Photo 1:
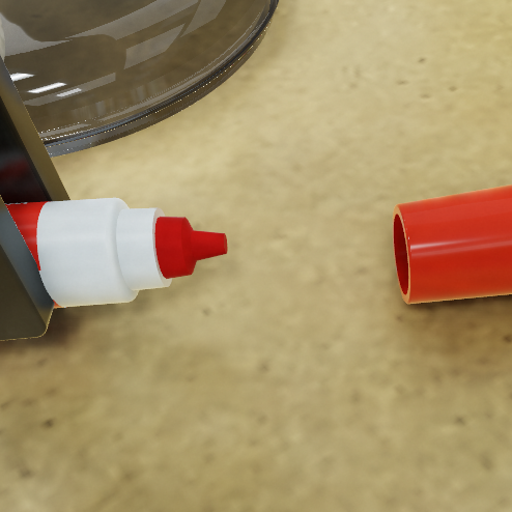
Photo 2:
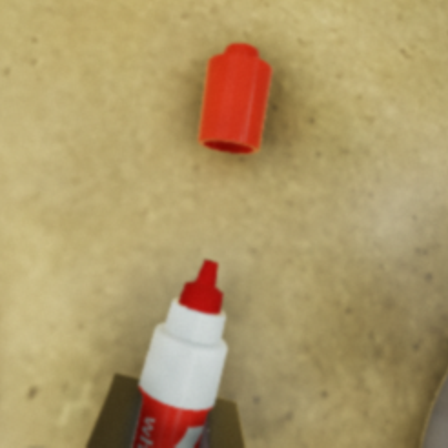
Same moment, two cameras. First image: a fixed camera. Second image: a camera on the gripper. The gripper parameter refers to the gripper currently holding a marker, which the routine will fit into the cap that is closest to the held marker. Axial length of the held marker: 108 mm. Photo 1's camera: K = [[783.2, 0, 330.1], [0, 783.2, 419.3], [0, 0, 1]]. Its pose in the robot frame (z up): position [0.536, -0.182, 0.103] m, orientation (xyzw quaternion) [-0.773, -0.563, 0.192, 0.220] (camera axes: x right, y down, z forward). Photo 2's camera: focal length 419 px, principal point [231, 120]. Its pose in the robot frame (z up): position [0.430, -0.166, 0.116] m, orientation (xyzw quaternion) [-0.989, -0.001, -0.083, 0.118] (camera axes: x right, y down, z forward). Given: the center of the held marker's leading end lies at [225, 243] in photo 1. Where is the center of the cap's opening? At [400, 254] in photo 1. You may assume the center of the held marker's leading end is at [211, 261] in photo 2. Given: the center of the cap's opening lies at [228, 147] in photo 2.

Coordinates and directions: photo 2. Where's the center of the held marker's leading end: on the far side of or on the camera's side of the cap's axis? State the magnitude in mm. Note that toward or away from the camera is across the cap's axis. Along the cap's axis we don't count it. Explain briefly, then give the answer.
Photo 2: leading end at [211, 261], cap at [228, 147]
Photo 1: leading end at [225, 243], cap at [400, 254]
Let g be the gap along the axis, d the offset away from photo 2's camera, and s the offset to the right in photo 2
s ≈ -0.1 mm
In photo 2 it looks 26.3 mm out along the axis: 0.98 g + 0.2 d = 26.3
In photo 1 it looks -5.3 mm across the axis (down is positive): 0.8 d + 0.61 s = -5.3
Solving: g = 28.2 mm, d = -6.5 mm
=> 6.5 mm to the camera's side
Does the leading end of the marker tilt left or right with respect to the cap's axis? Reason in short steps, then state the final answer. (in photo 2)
Leading end at [211, 261]
30 mm back along its center line: [173, 406]
If it were straight, that would be at [190, 410]
The difference has a component of 17.3 px left
At about 4.75 px/mm, that's 17.3 / 4.75 = 3.6 mm
Its rear end leans asin(3.6 / 30) = 7° that way, so its leading end points right
=> right
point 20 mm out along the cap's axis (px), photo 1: [281, 270]
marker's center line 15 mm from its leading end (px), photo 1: [132, 250]
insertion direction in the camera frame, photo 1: [0.99, -0.14, 0.04]
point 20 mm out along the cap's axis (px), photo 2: [217, 225]
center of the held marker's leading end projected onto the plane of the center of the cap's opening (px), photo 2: [228, 141]
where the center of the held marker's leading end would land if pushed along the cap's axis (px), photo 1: [400, 220]
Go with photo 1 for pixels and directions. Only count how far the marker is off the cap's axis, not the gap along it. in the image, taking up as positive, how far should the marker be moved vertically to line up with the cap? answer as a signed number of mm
-5.4 mm
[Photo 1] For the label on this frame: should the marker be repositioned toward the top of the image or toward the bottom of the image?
Bottom
